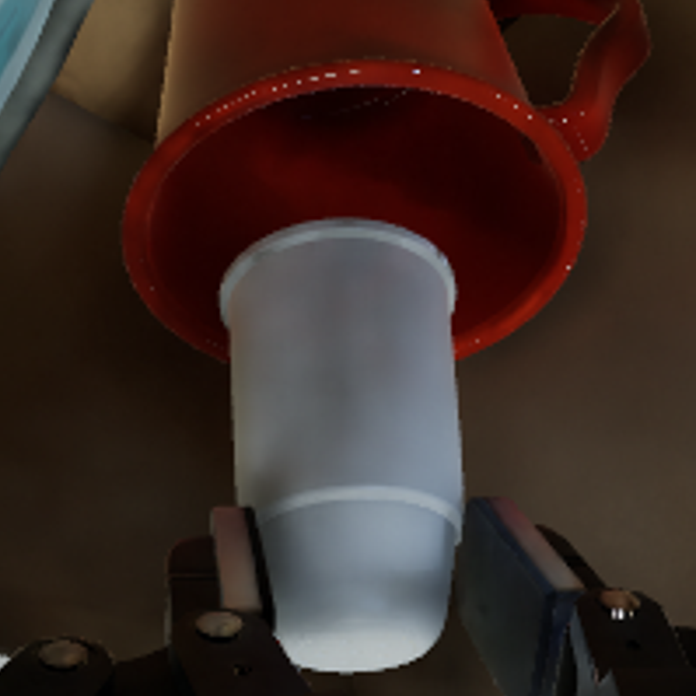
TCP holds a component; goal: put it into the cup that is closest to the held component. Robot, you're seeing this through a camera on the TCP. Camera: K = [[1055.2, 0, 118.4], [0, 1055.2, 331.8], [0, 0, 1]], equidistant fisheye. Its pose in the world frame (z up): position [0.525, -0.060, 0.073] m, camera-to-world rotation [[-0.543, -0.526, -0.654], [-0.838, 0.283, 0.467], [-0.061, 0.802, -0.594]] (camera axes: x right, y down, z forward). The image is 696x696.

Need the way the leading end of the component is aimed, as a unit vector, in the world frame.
[0.02, -0.02, -1.00]
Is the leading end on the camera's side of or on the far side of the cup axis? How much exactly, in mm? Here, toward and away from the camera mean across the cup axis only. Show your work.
Leading end at (337, 291), cup at (357, 252)
Gap along the axis ≈ 4.2 mm
Pushed straight in, it lands at (335, 274)
Its miss has a component of 19.3 px away from the camera
Scale that way ≈ 3.34 px/mm
Offset = 19.3 / 3.34 = 5.8 mm
So: 5.8 mm to the far side
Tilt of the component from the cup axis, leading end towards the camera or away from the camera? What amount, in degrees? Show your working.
Leading end at (337, 291)
50 mm back along its center line: (350, 528)
If it were straight, that would be at (353, 526)
The difference has a component of 2.7 px away from the camera
At about 2.61 px/mm, that's 2.7 / 2.61 = 1.0 mm
Its back end leans asin(1.0 / 50) = 1° that way, so its leading end points towards the camera
So: 1° towards
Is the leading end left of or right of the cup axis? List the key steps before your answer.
Leading end at (337, 291), cup at (357, 252)
Gap along the axis ≈ 4.2 mm
Pushed straight in, it lands at (335, 274)
Its miss has a component of 23.7 px left
Scale that way ≈ 5.15 px/mm
Offset = 23.7 / 5.15 = 4.6 mm
So: Left
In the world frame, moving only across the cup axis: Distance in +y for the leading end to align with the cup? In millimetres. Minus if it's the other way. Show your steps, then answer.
Move right ≈ 4.6 mm, along [-0.34, -0.94, 0.00]
Move away from the camera ≈ -5.8 mm, along [-0.94, 0.34, 0.00]
y: 4.6 × -0.94 + -5.8 × 0.34 = -6.3 mm
So: -6.3
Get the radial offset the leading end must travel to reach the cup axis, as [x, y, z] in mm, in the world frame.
[3.9, -6.3, 0.0]
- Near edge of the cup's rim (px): (341, 88)
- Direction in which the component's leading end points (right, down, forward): [0.07, -0.82, 0.58]
